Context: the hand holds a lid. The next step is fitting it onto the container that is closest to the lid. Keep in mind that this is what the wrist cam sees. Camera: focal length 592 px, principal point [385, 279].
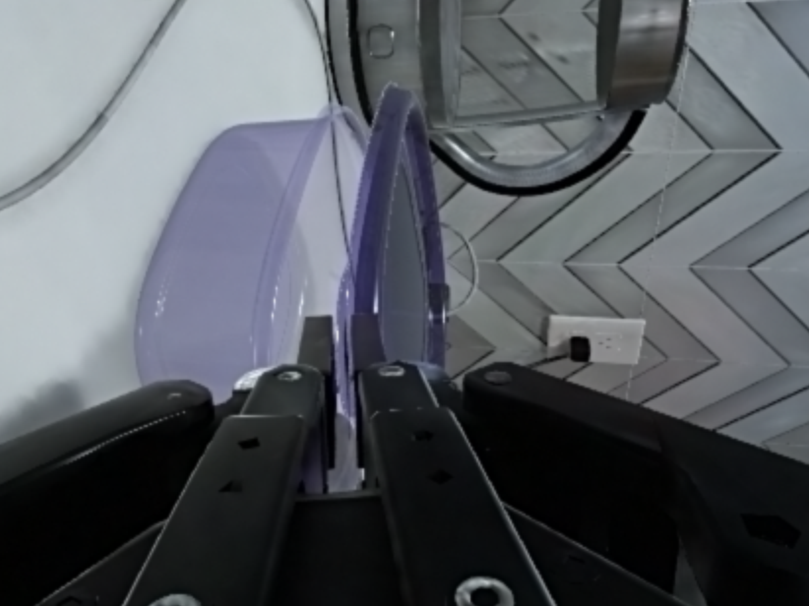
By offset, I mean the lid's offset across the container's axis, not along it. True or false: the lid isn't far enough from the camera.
True

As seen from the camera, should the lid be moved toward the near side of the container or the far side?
far

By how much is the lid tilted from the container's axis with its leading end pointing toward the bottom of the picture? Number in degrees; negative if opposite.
3

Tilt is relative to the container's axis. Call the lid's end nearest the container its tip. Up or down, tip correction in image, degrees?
Up 3°
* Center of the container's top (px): [350, 311]
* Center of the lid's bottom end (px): [402, 313]
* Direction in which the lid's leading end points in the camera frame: [-0.98, 0.03, 0.20]
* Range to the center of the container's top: 28.0 cm
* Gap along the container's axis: 27.7 mm
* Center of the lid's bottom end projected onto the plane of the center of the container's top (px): [341, 310]
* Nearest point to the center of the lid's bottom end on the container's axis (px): [408, 313]
